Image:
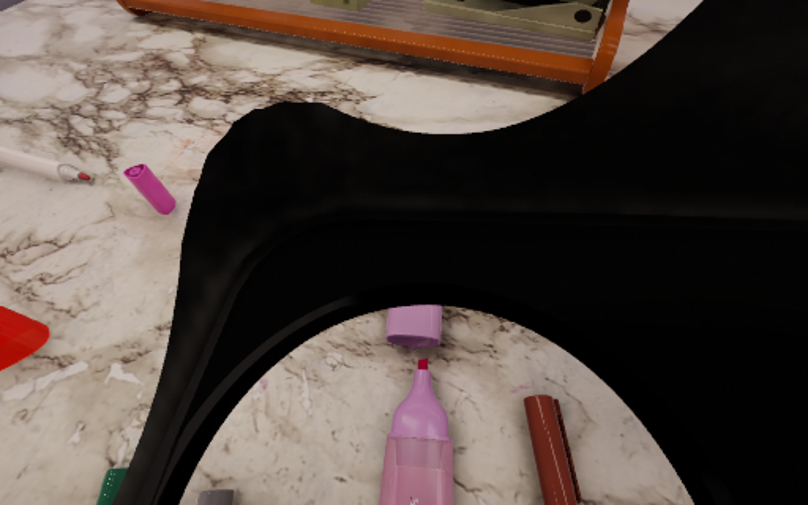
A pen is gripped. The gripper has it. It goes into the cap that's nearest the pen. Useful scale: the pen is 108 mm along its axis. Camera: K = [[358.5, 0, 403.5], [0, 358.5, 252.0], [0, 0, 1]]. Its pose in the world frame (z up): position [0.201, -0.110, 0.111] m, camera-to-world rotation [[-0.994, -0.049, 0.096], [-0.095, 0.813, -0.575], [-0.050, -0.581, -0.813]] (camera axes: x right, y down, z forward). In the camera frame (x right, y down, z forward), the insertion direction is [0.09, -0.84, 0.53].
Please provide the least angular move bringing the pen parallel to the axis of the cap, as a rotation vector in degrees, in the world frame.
[-1, 0, -1]
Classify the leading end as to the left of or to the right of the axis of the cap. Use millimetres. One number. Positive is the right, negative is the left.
5.0
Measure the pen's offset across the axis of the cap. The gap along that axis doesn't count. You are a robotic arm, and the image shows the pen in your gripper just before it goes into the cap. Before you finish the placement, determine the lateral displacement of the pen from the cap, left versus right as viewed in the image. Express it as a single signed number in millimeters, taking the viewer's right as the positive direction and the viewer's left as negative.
+5.0 mm
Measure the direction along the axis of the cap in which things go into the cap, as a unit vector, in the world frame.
[0.00, -1.00, 0.05]
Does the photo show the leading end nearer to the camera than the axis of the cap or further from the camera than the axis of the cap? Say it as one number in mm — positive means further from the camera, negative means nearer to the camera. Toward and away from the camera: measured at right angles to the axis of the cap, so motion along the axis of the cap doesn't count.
1.6
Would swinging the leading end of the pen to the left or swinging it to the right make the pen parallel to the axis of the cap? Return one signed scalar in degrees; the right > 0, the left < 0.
1
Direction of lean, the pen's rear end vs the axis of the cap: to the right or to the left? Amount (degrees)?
1° right
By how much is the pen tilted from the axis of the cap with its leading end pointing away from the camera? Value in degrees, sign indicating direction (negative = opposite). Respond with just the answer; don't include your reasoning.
1
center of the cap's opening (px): (412, 341)
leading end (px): (423, 357)
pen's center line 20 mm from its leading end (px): (421, 408)
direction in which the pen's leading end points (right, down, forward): [0.08, -0.83, 0.55]
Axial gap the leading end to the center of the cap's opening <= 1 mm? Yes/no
no
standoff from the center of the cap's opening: 6.3 mm
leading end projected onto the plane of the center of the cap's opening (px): (424, 343)
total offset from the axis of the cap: 5.2 mm
